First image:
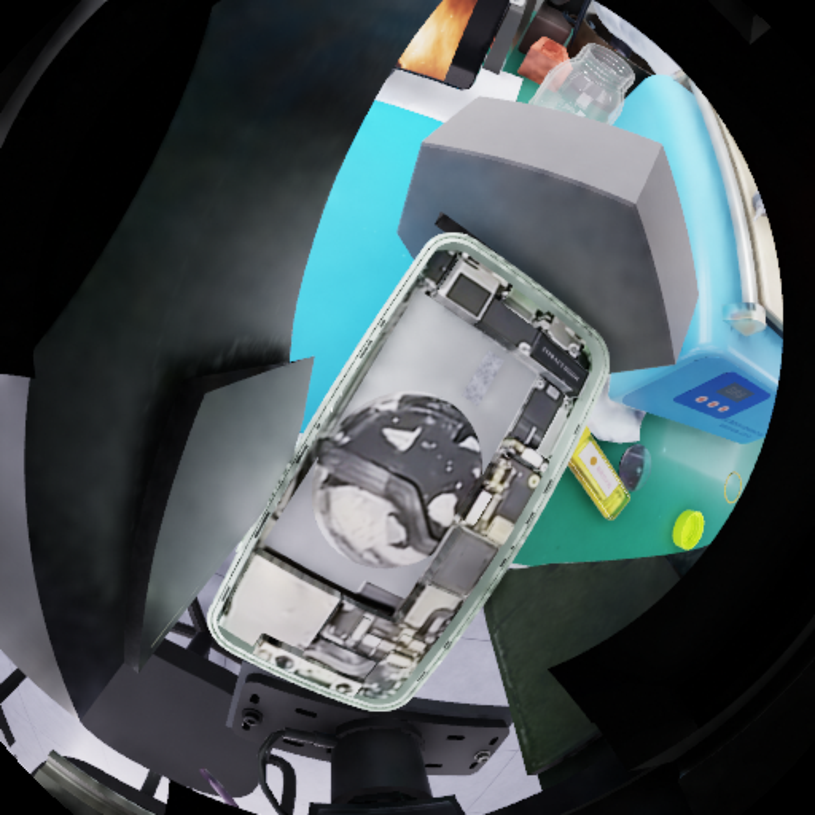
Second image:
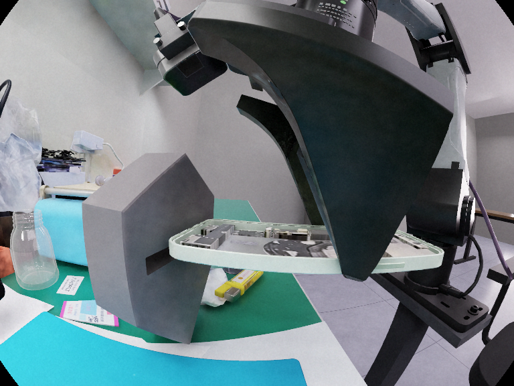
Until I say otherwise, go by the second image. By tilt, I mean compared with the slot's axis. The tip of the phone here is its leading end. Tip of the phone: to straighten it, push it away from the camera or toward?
Away

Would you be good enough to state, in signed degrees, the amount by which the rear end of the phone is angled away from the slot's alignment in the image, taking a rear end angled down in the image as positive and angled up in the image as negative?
-2°

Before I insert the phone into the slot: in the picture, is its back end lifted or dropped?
Lifted

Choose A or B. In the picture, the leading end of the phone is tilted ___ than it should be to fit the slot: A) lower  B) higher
A

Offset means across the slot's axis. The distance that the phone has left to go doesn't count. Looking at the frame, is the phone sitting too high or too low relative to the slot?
Too high
